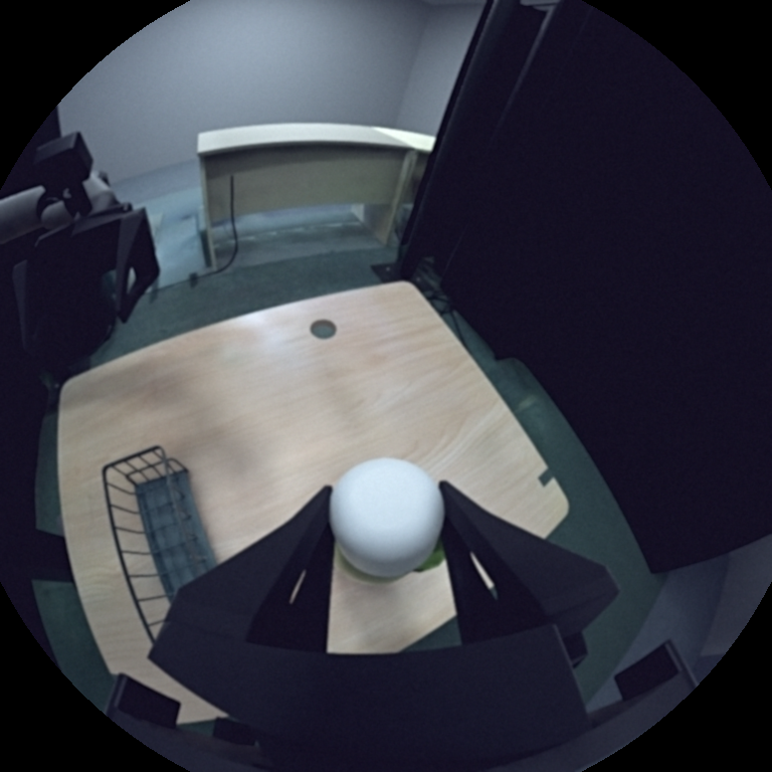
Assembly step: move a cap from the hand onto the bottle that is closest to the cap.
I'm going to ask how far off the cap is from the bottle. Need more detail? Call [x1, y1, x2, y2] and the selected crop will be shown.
[240, 380, 500, 640]
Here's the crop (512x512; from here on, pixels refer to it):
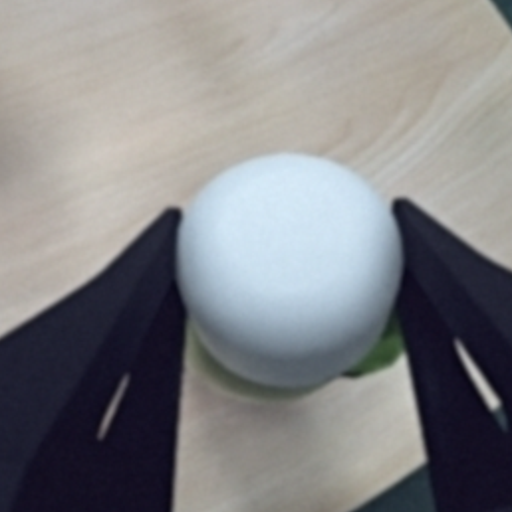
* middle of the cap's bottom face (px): [289, 294]
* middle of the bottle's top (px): [352, 302]
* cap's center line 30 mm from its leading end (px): [289, 225]
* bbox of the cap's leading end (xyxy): [189, 212, 389, 387]
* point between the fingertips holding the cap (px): [288, 226]
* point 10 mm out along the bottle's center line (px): [366, 298]
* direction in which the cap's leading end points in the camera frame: [0.00, 0.79, 0.62]
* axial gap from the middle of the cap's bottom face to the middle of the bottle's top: 8 mm
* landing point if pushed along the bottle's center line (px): [281, 297]
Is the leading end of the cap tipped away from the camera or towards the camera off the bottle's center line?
away
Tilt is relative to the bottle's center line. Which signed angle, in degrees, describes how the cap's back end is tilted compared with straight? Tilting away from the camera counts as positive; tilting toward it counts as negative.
-6.5°
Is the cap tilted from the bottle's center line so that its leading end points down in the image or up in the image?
down
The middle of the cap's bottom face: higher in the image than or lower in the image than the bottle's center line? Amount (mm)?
higher, 6 mm
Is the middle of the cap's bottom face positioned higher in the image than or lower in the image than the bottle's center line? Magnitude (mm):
higher, 6 mm
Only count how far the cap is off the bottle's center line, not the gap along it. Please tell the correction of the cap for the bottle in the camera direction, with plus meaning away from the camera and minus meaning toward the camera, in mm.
+16 mm
